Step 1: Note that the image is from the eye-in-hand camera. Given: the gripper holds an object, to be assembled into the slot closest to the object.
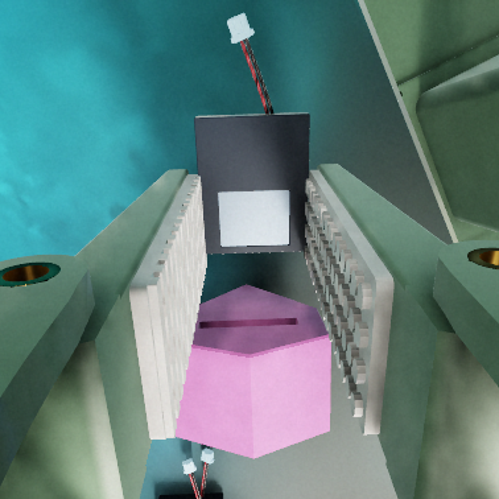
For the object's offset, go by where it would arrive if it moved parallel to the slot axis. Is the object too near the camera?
Yes
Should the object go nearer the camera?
No
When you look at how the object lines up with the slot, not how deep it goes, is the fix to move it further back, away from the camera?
Yes
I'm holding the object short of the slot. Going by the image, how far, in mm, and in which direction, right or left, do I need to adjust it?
2.4 mm, left
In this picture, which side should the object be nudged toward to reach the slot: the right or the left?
It should be nudged toward the left.
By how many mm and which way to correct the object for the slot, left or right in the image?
2.4 mm left
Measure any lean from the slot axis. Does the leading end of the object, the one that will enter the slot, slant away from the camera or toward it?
away
